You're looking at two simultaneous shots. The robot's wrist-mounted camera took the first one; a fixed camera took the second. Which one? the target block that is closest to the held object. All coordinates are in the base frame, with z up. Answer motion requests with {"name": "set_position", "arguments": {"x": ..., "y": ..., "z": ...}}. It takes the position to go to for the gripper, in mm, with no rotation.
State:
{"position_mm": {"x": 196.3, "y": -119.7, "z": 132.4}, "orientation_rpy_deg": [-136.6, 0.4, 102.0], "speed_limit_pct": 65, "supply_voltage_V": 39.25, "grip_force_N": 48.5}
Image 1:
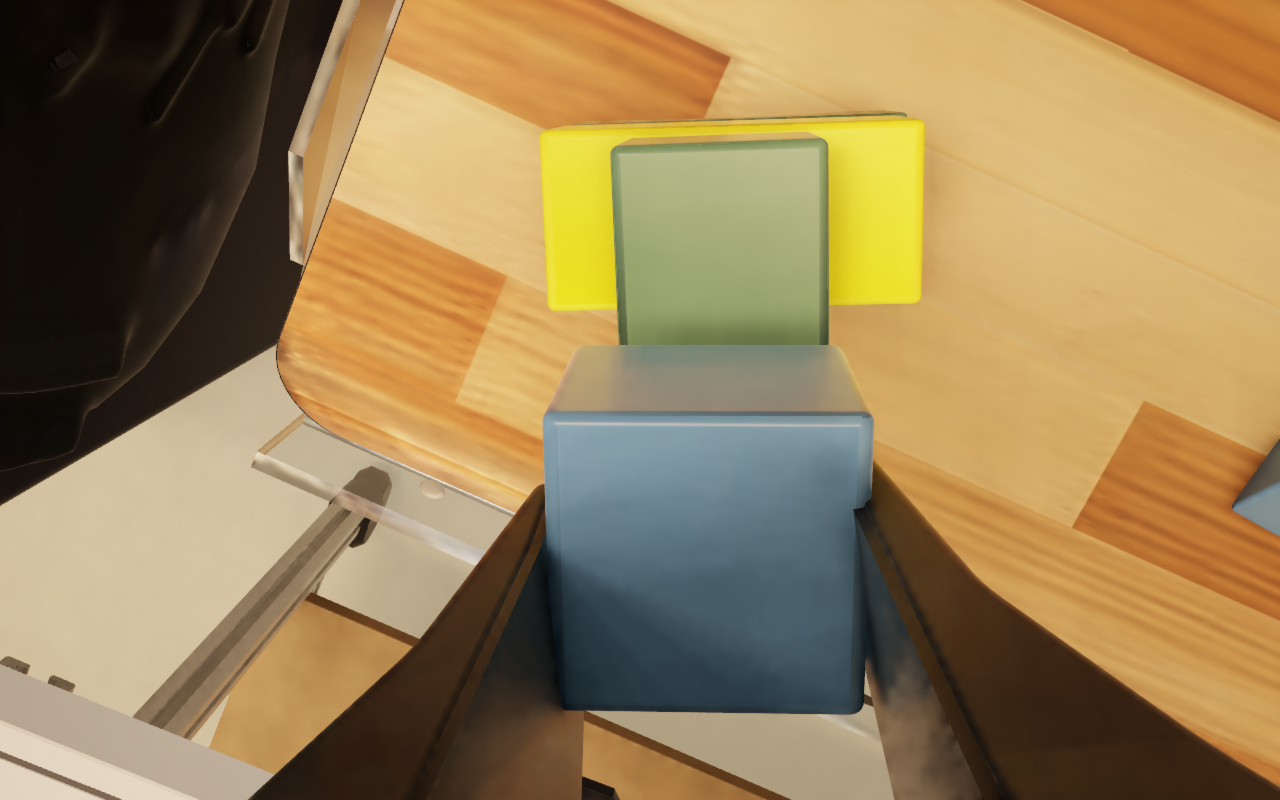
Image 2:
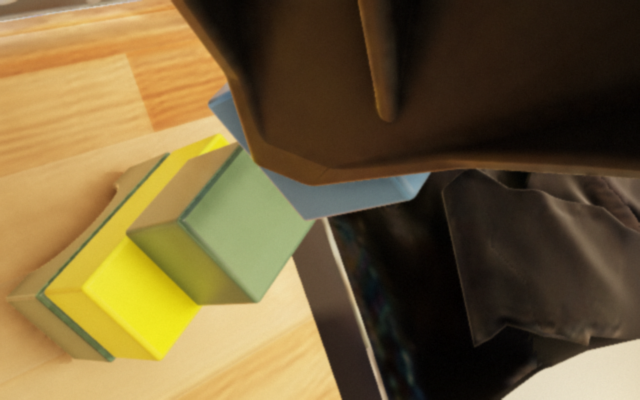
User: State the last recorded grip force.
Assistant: 48.5 N
